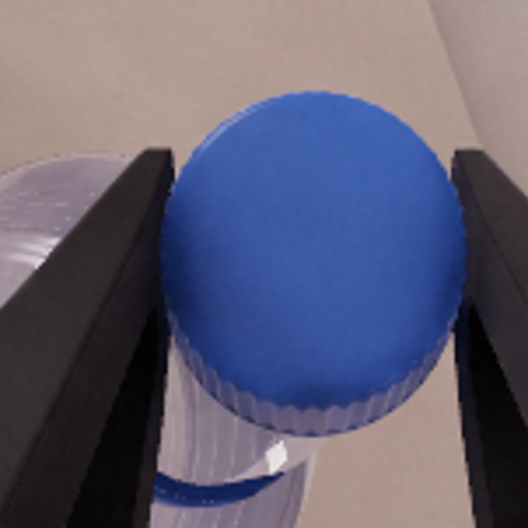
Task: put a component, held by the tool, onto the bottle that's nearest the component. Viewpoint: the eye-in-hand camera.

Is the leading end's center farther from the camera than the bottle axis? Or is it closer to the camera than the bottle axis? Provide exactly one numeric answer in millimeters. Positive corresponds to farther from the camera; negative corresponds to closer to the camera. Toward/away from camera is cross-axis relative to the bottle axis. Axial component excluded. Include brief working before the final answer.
Leading end at (311, 270), bottle at (252, 332)
Gap along the axis ≈ 8.6 mm
Pushed straight on, it lands at (274, 287)
Its miss has a component of 35.5 px farther from the camera
Scale that way ≈ 8.68 px/mm
Offset = 35.5 / 8.68 = 4.1 mm
Final answer: 4.1

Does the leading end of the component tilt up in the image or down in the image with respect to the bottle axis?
down

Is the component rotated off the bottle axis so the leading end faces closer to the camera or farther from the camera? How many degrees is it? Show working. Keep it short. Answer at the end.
Leading end at (311, 270)
10 mm back along its center line: (313, 241)
If it were straight, that would be at (360, 247)
The difference has a component of 35.3 px closer to the camera
At about 9.17 px/mm, that's 35.3 / 9.17 = 3.8 mm
Its rear end leans asin(3.8 / 10) = 22° that way, so its leading end points farther from the camera
Final answer: 22° farther
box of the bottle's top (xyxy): [135, 206, 360, 475]
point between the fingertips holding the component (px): (312, 194)
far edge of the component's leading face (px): (435, 201)
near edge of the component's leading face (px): (176, 345)
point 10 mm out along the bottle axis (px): (295, 314)
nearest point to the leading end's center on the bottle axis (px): (289, 316)
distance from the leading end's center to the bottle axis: 5.1 mm
